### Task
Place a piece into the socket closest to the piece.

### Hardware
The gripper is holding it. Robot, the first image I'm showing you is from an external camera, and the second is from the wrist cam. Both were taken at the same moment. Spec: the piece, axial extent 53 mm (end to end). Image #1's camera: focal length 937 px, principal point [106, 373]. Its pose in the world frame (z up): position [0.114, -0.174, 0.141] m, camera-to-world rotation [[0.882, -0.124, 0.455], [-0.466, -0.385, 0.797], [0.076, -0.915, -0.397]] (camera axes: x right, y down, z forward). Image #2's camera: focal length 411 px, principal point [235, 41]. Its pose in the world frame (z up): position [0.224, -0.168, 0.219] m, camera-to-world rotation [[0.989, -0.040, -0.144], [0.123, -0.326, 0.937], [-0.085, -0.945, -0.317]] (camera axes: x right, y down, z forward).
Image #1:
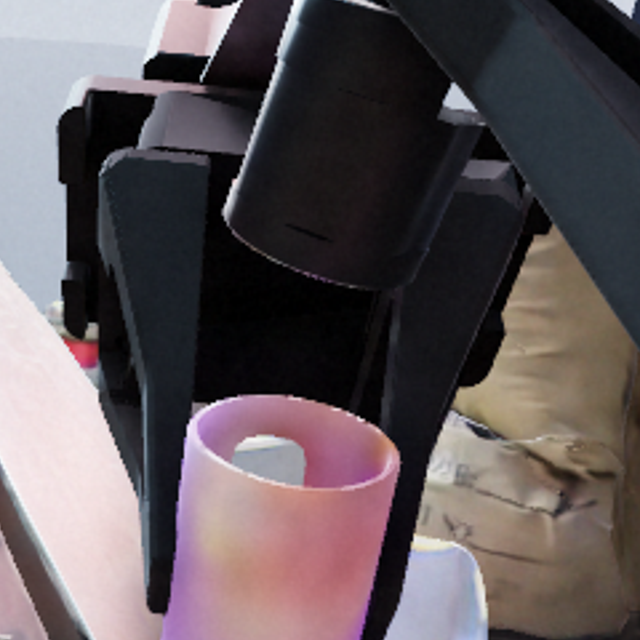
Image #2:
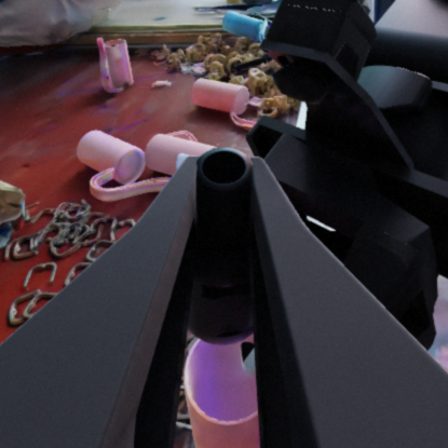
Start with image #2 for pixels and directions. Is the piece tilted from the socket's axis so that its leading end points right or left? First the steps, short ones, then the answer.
Leading end at [223, 295]
50 mm back along its center line: [223, 175]
If it were straight, that would be at [205, 151]
The difference has a component of 15.0 px right
At about 4.0 px/mm, that's 15.0 / 4.0 = 3.8 mm
Its tail end leans asin(3.8 / 50) = 4° that way, so its leading end points left
Answer: Left

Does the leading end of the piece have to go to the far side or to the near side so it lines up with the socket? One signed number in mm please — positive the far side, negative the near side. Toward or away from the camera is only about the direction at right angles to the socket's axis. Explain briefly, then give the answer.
Image #2: leading end at [223, 295], socket at [231, 368]
Image #1: leading end at [316, 247], socket at [292, 438]
Let g be the gap along the axis, d the offset away from image #2's camera, and s the offset to the right in image #2
s ≈ 0.2 mm
In image #2 it looks 17.3 mm out along the axis: 0.55 g + 0.84 d = 17.3
In image #1 it looks 26.4 mm out along the axis: 0.9 g + 0.23 d + 0.37 s = 26.4
Solving: g = 28.8 mm, d = 1.7 mm
Answer: -1.7

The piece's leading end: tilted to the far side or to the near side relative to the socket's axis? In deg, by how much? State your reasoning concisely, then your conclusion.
If it were straight, the piece would be seen about 40° from end-on
It's seen about 30° from end-on
Its tail end leans 40 - 30 = 10° to the near side, so its leading end points to the far side
Answer: Far side, 10°
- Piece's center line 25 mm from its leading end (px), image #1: [388, 64]
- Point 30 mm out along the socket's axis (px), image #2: [222, 297]
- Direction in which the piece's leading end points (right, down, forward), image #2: [-0.02, 0.88, 0.48]
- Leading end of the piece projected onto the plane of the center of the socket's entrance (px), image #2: [231, 362]
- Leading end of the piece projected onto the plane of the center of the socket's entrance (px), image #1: [284, 433]
